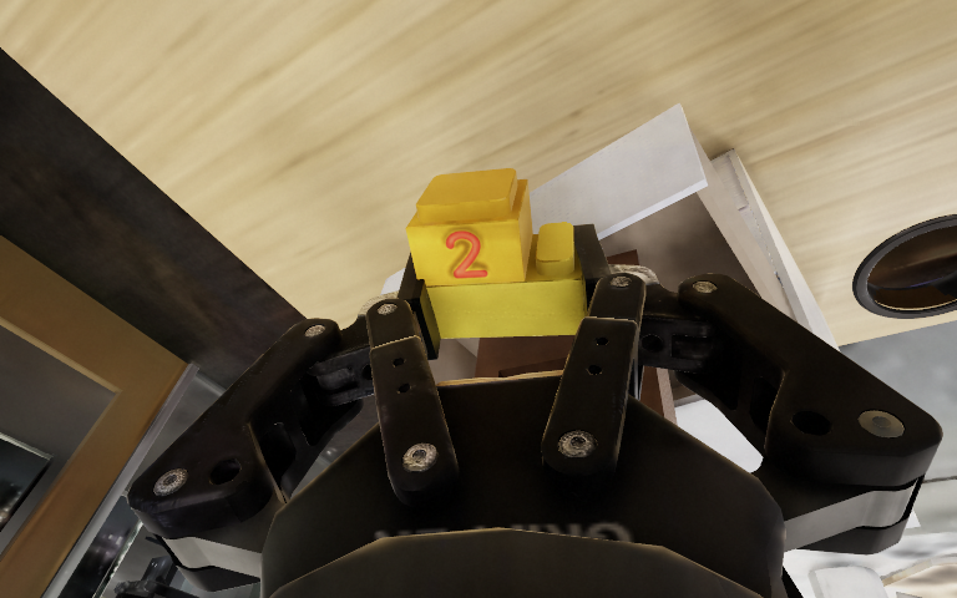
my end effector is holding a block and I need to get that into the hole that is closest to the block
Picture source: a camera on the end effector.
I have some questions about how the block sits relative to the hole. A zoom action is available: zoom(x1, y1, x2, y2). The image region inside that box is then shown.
zoom(330, 90, 750, 510)
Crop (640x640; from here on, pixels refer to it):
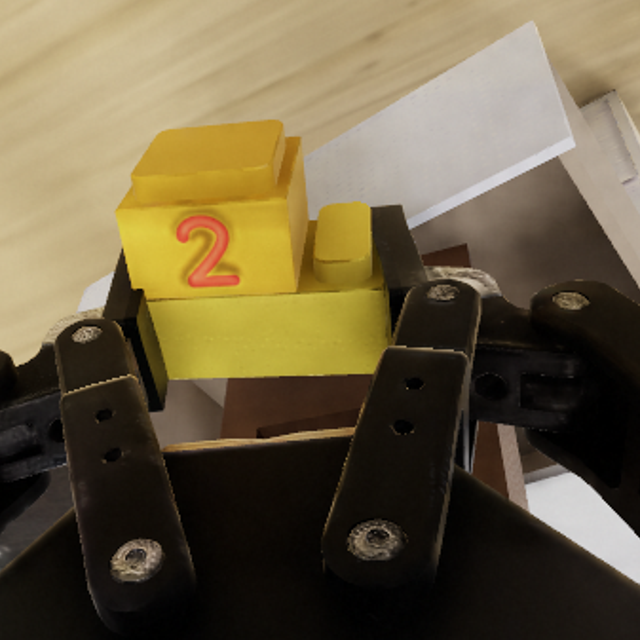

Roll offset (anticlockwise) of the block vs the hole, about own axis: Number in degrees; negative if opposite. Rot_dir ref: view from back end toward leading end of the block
1.0

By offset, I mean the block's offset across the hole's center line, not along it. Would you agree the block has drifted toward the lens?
No

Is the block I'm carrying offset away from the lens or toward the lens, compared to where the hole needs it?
It's offset away from the lens.

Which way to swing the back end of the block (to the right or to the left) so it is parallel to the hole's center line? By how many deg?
left, 18.5°

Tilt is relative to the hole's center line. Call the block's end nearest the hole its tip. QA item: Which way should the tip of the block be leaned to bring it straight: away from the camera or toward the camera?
The tip should be leaned 6.0° away from the camera.

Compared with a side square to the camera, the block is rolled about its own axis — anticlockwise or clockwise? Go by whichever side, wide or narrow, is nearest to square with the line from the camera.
clockwise

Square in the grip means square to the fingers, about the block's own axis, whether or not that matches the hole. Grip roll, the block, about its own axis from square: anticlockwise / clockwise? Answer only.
clockwise

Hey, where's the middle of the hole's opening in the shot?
(344, 465)

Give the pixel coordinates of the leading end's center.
(276, 334)

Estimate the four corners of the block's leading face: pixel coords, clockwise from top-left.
(183, 301), (387, 292), (389, 374), (153, 380)

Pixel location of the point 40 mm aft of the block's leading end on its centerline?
(252, 158)

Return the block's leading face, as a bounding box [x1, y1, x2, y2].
[153, 292, 389, 380]

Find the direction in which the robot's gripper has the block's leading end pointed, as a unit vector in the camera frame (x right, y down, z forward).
[0.14, 0.85, 0.51]

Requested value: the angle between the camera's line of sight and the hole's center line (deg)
39.2°

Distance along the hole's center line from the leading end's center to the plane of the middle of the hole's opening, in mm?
43 mm

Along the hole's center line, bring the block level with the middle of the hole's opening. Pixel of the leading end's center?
(341, 449)
